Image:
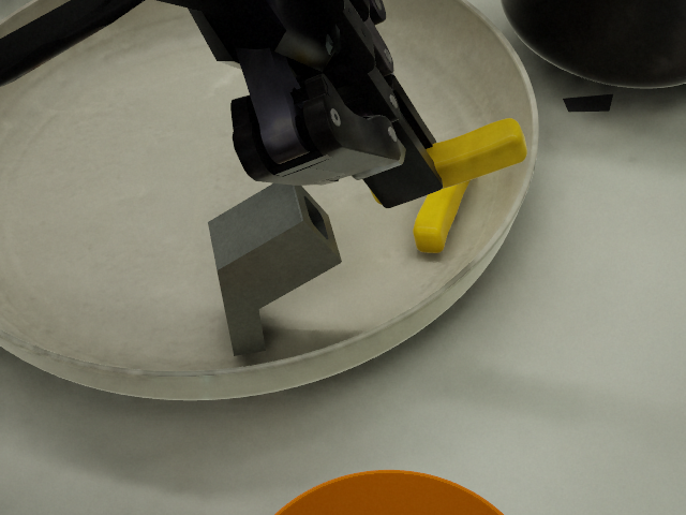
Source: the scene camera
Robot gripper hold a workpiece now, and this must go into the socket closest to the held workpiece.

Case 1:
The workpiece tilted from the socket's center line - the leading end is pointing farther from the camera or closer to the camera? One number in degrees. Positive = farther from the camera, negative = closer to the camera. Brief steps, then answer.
If it were straight, the workpiece would be seen about 79° from end-on
It's seen about 76° from end-on
Its tail end leans 79 - 76 = 3° closer to the camera, so its leading end points farther from the camera
Answer: 3

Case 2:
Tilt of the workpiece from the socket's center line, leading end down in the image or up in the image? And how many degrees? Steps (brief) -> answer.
Leading end at (370, 186)
50 mm back along its center line: (512, 141)
If it were straight, that would be at (500, 111)
The difference has a component of 31.6 px down in the image
At about 3.06 px/mm, that's 31.6 / 3.06 = 10.3 mm
Its tail end leans asin(10.3 / 50) = 12° that way, so its leading end points up in the image
Answer: Up, 12°

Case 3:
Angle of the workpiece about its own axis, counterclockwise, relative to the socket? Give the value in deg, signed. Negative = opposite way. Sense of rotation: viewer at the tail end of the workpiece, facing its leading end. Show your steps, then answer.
Across its leading end, its midline runs from (369, 173) to (371, 199)
Matched to the socket, that would run from (369, 173) to (371, 199)
So it's rolled about 0°
Answer: 0
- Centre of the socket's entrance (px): (316, 217)
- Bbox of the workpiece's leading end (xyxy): [364, 167, 376, 205]

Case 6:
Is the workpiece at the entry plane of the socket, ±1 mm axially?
No
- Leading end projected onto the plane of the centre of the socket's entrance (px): (315, 218)
